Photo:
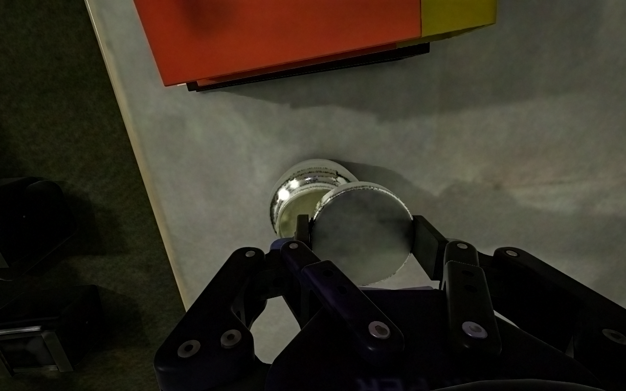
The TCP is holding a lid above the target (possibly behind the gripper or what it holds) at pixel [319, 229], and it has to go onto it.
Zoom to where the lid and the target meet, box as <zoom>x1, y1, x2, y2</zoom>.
<zoom>200, 81, 510, 391</zoom>
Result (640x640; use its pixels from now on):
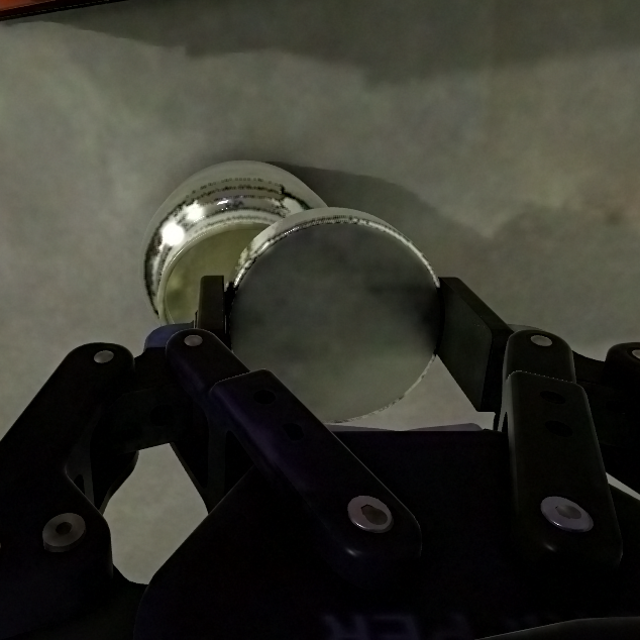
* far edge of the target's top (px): [262, 378]
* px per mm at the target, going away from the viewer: 2.6
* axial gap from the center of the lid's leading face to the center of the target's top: 1.96 cm
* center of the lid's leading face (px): [326, 309]
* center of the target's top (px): [245, 306]
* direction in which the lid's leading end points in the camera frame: [-0.02, -0.24, 0.97]
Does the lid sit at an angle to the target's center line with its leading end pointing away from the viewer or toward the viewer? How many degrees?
away, 8.2 deg
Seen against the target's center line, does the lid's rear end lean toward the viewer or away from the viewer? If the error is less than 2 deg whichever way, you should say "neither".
toward
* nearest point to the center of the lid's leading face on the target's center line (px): [248, 337]
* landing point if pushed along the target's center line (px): [316, 279]
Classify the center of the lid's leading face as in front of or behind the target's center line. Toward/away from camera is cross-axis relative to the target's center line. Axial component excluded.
in front
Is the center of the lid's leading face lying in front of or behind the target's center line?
in front
